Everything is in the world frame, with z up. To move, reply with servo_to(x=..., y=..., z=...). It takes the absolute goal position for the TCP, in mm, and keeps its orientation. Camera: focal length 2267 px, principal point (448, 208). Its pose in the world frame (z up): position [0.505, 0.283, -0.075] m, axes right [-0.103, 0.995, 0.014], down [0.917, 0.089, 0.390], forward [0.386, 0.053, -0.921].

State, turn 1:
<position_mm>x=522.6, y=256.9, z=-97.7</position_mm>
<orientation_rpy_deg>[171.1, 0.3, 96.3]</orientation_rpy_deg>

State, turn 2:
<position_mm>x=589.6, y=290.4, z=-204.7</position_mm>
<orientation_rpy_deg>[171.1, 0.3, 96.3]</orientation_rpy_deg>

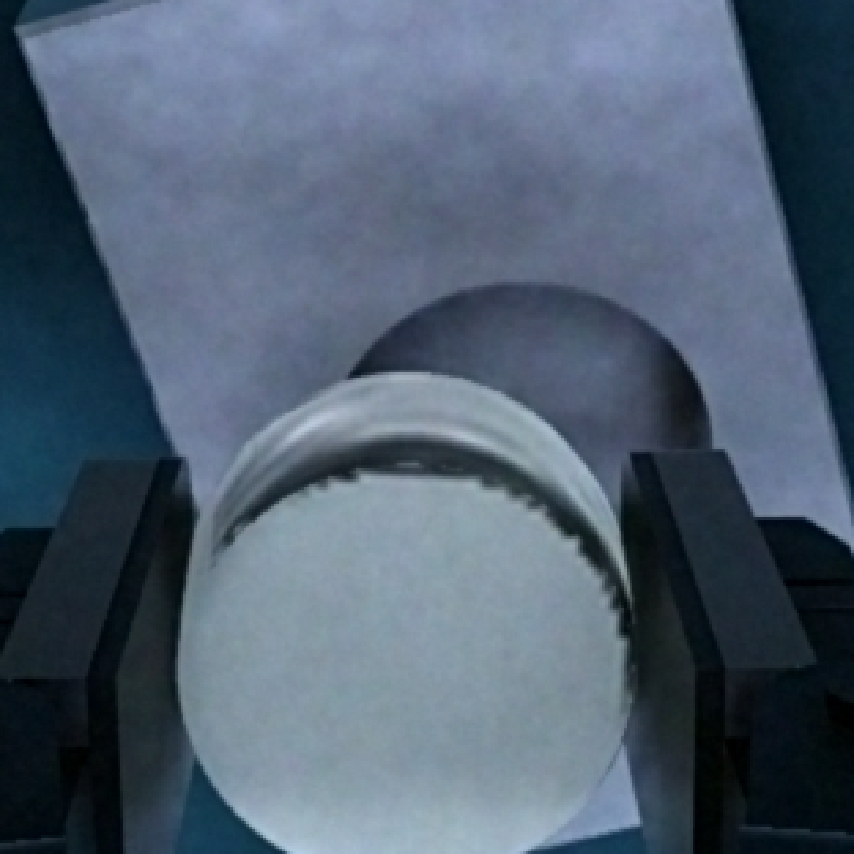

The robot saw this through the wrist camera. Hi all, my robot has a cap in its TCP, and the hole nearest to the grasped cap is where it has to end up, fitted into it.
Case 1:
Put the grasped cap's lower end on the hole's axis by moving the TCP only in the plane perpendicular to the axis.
servo_to(x=596.2, y=300.7, z=-204.7)

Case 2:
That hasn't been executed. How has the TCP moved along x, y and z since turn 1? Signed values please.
x=67.0, y=33.5, z=-107.0
